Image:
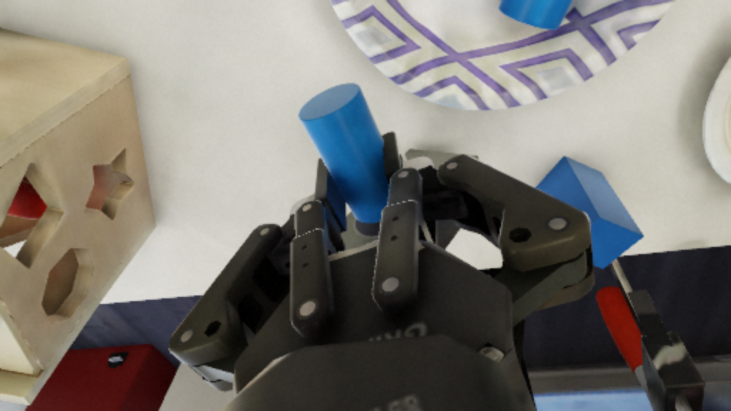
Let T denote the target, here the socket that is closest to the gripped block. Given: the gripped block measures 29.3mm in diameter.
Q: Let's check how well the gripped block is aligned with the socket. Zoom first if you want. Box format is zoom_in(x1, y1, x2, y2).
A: zoom_in(240, 30, 500, 290)
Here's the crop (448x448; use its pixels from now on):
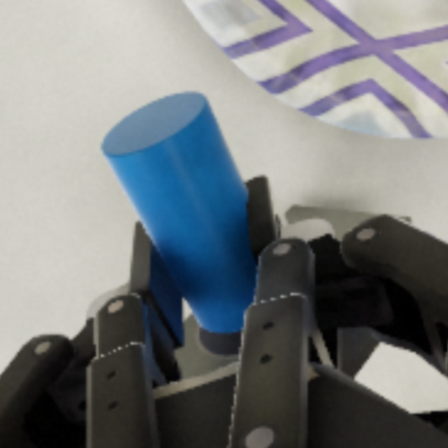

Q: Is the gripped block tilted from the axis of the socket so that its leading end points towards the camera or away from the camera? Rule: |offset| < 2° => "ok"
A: ok

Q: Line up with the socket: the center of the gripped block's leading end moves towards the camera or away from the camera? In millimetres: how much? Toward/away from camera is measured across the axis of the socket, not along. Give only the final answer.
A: Away, 4.5 mm

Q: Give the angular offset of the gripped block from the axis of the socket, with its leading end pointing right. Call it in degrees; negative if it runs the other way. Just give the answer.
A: 1

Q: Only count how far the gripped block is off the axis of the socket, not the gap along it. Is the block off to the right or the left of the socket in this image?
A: The right

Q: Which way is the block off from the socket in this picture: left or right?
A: right

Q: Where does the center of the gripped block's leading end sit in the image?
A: [241, 298]

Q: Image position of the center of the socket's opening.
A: [244, 320]

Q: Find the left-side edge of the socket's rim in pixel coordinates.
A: [200, 341]

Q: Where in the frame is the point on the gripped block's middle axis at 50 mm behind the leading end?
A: [169, 156]

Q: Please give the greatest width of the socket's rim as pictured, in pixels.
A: 97 px

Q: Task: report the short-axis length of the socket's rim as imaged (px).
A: 58 px

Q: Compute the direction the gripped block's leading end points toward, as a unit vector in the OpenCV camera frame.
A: [0.39, 0.73, 0.57]

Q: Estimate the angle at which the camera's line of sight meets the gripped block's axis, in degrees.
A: 55°

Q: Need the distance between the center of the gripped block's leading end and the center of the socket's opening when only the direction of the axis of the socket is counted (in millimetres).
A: 11.0 mm

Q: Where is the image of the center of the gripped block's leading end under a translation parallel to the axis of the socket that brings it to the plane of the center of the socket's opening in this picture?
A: [254, 325]

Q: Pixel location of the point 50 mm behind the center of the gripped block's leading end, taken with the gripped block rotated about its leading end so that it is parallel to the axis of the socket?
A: [171, 154]
